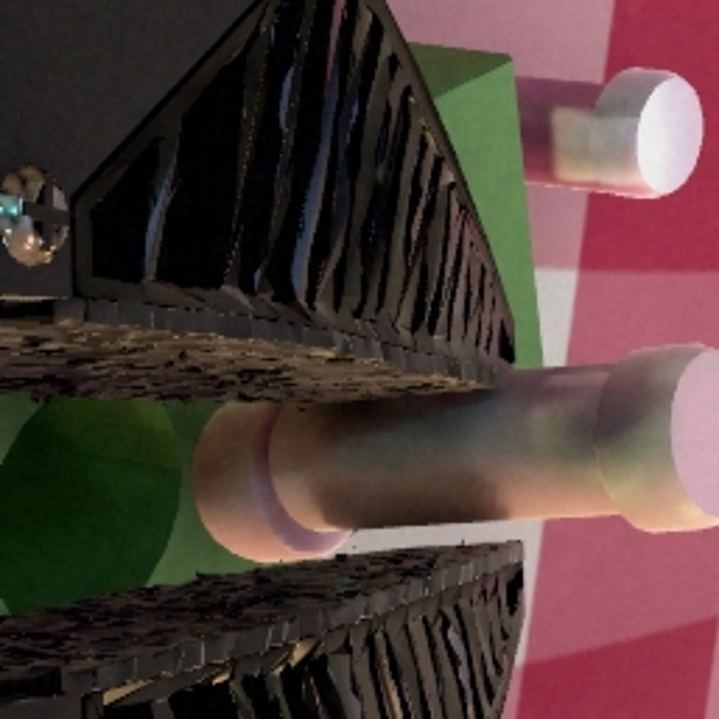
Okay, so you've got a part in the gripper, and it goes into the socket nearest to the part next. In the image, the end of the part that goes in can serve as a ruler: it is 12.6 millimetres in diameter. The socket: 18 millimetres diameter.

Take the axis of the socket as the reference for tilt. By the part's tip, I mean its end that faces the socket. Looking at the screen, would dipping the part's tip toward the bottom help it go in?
No
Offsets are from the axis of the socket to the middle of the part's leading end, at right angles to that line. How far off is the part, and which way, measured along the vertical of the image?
4 mm toward the top
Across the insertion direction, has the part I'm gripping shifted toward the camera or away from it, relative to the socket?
It has shifted away from the camera.
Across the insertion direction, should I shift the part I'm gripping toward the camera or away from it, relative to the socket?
I should shift it toward the camera.
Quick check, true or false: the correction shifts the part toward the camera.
True
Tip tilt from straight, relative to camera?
6° away from the camera.
